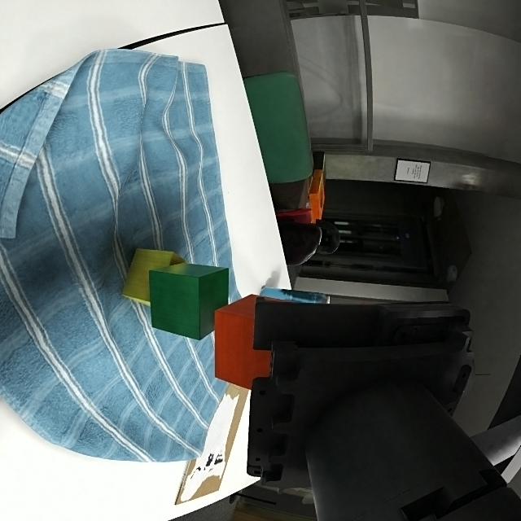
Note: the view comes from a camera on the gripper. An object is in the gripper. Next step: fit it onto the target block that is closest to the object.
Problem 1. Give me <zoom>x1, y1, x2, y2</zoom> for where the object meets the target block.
<zoom>120, 220, 330, 430</zoom>
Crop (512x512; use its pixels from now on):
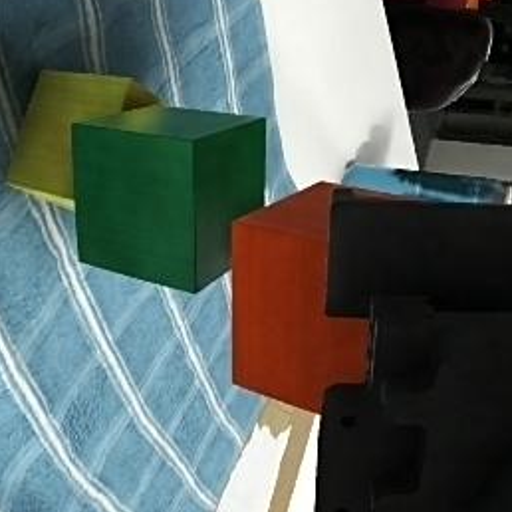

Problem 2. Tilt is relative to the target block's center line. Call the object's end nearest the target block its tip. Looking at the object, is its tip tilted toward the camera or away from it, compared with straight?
away

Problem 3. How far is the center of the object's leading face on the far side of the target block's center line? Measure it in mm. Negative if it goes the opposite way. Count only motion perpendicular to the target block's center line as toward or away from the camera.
-14

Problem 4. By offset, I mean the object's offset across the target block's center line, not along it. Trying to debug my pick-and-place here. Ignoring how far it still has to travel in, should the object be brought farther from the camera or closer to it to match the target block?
Farther

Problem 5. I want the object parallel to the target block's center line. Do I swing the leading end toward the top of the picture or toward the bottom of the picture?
down

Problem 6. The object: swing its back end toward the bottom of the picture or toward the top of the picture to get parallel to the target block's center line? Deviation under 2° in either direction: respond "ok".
up

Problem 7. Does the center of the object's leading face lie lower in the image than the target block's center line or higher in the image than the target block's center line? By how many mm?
lower, 22 mm

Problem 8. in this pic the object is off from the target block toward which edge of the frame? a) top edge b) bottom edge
b

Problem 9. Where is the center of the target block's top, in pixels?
(233, 200)

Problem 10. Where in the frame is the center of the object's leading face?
(277, 277)

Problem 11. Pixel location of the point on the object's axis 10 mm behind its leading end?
(307, 285)

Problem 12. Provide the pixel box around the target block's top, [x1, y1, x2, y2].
[192, 116, 267, 296]

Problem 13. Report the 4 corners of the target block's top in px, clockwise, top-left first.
(192, 140), (267, 116), (266, 246), (196, 296)

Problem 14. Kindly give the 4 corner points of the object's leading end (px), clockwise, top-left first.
(230, 220), (320, 179), (313, 318), (230, 385)

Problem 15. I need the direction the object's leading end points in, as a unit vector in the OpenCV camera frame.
[-0.90, -0.11, 0.42]

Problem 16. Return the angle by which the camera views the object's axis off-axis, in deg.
63°

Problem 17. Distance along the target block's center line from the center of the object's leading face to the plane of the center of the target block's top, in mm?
26 mm

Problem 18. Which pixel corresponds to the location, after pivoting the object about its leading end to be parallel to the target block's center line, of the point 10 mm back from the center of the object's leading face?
(308, 283)
